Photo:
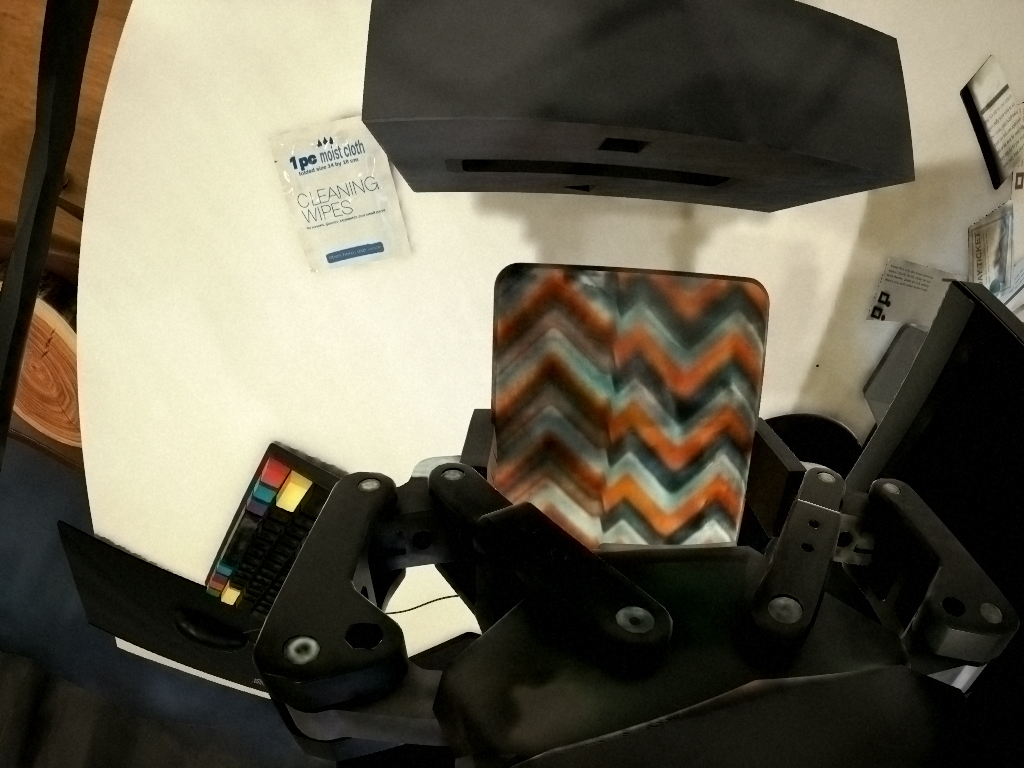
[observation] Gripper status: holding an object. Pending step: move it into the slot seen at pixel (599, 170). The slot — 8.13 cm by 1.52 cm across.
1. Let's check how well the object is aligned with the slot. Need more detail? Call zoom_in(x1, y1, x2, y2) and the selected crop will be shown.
zoom_in(260, 30, 840, 610)
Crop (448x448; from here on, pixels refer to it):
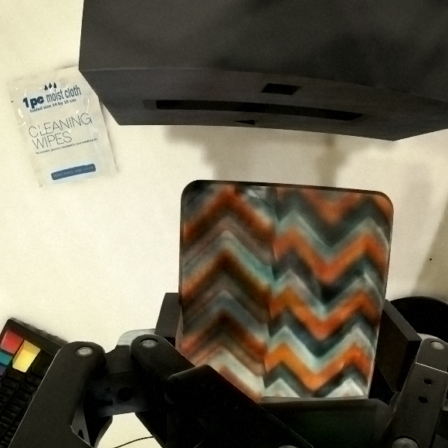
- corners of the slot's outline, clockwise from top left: (155, 100), (365, 114), (349, 121), (156, 109)
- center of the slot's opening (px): (262, 108)
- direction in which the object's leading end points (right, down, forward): [0.03, -0.98, -0.19]
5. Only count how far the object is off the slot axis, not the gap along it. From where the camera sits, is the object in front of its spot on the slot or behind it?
in front
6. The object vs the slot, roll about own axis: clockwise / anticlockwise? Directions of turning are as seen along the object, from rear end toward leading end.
anticlockwise
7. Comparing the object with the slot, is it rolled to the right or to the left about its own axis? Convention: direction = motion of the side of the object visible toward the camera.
left
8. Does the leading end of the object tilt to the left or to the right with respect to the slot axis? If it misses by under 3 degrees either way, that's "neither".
neither
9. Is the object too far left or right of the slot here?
right
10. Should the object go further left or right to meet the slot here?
left
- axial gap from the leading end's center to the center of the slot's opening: 29.9 mm
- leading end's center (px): (290, 184)
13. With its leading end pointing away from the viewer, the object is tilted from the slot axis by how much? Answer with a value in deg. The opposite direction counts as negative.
-0.6
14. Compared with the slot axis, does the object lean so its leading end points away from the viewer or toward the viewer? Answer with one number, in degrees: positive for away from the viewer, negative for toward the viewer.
-0.6
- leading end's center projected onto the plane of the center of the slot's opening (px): (290, 106)
